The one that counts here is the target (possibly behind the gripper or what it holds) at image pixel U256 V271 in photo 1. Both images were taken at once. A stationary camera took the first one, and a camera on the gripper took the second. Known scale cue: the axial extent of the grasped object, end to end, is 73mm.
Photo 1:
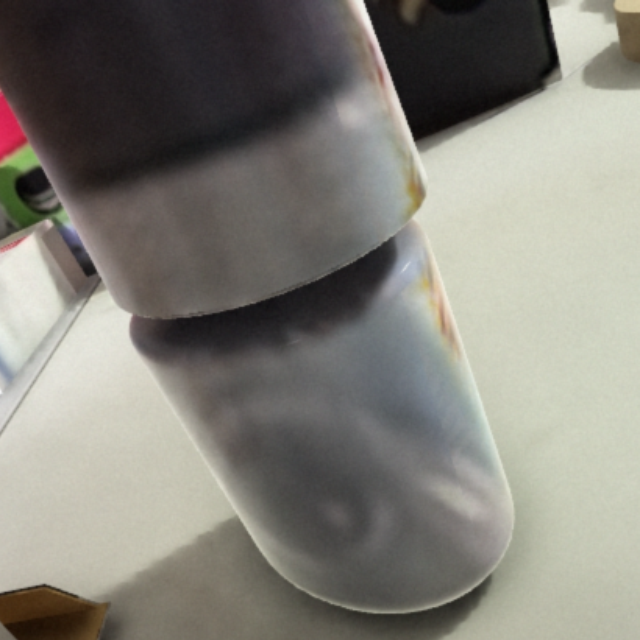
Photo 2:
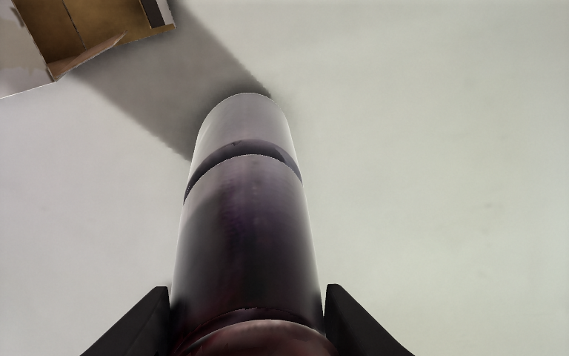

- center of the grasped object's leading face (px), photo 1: [251, 236]
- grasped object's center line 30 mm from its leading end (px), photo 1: [149, 15]
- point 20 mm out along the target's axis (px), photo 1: [193, 142]
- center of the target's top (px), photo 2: [243, 207]
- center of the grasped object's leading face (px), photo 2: [243, 221]
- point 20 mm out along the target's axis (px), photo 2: [243, 244]
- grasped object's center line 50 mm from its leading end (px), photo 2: [245, 346]
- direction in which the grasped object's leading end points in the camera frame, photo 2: [-0.09, -0.49, 0.87]
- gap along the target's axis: 0.54 cm
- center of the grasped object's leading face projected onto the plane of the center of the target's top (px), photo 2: [243, 212]
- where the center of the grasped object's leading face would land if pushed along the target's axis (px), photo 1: [267, 269]
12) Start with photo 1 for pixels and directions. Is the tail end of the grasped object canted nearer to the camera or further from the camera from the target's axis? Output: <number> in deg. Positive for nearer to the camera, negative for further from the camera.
0
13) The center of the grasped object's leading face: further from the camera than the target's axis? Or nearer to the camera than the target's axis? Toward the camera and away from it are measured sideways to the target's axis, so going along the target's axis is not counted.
nearer
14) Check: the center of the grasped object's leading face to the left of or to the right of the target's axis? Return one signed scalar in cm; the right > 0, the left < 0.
0.16
